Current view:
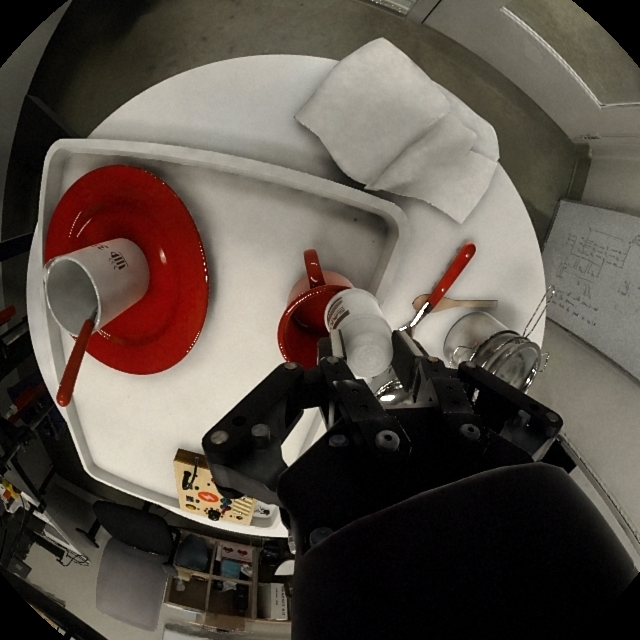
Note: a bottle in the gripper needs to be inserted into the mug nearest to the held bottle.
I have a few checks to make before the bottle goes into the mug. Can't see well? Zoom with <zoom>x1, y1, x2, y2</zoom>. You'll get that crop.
<zoom>220, 160, 440, 380</zoom>
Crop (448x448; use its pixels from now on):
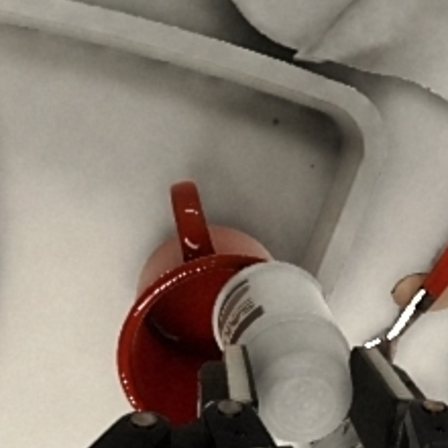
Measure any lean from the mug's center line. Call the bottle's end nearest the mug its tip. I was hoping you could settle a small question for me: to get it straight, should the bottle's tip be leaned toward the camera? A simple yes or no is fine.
Yes
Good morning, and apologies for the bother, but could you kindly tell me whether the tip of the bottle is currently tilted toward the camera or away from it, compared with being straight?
Away
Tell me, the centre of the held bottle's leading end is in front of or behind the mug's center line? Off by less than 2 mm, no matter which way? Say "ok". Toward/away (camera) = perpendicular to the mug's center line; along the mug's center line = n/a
In front
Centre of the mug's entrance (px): (227, 362)
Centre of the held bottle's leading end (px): (271, 318)
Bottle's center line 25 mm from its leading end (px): (281, 342)
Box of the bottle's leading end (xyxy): [213, 261, 328, 371]
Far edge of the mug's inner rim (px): (253, 438)
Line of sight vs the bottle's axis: 22 degrees
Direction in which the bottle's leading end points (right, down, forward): [-0.03, -0.35, 0.93]
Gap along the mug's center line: 9 mm
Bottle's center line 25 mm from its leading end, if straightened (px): (283, 346)
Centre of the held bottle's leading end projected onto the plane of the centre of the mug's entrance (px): (267, 309)
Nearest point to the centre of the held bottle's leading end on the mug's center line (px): (230, 372)
